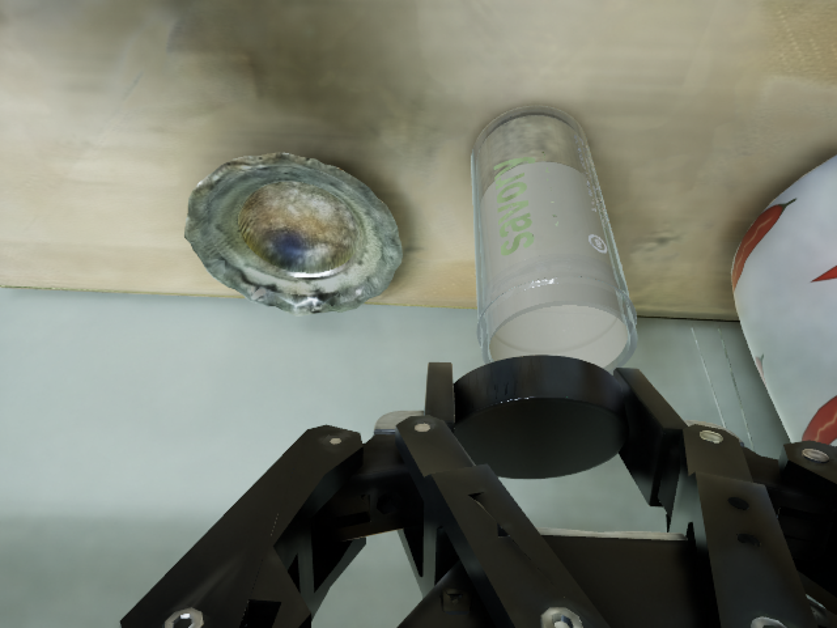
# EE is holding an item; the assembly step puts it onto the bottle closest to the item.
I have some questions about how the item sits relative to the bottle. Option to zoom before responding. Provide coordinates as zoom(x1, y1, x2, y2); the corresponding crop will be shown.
zoom(340, 160, 730, 550)
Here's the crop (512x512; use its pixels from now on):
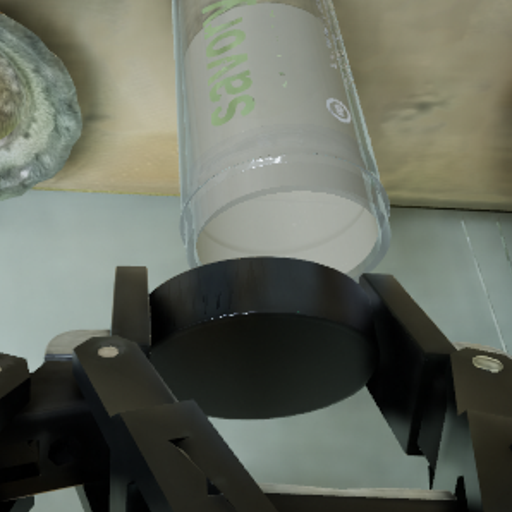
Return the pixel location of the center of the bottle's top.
x=286, y=250
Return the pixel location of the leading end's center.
x=250, y=320
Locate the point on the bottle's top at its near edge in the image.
x=280, y=185
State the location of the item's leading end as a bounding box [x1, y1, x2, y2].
[137, 255, 369, 372]
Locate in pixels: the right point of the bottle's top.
x=392, y=238
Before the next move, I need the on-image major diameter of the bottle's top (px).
208 px
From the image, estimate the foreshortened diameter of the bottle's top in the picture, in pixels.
116 px
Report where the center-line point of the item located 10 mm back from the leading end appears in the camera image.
x=255, y=362
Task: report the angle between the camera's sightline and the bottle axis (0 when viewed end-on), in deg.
55°
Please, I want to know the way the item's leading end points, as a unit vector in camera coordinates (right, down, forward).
[0.03, -0.78, 0.63]
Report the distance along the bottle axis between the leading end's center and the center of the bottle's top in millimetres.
15.4 mm
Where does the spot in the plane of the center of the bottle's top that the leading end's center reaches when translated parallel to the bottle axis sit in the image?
x=244, y=263
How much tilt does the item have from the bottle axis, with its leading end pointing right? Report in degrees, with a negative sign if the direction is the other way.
0
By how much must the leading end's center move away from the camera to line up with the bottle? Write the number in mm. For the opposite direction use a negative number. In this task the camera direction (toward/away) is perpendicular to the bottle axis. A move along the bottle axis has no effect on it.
-3.6
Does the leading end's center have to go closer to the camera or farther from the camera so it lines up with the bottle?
closer
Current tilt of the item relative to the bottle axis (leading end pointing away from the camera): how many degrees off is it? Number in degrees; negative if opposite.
-1
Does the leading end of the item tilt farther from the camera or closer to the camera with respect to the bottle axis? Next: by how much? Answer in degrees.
closer, 1°
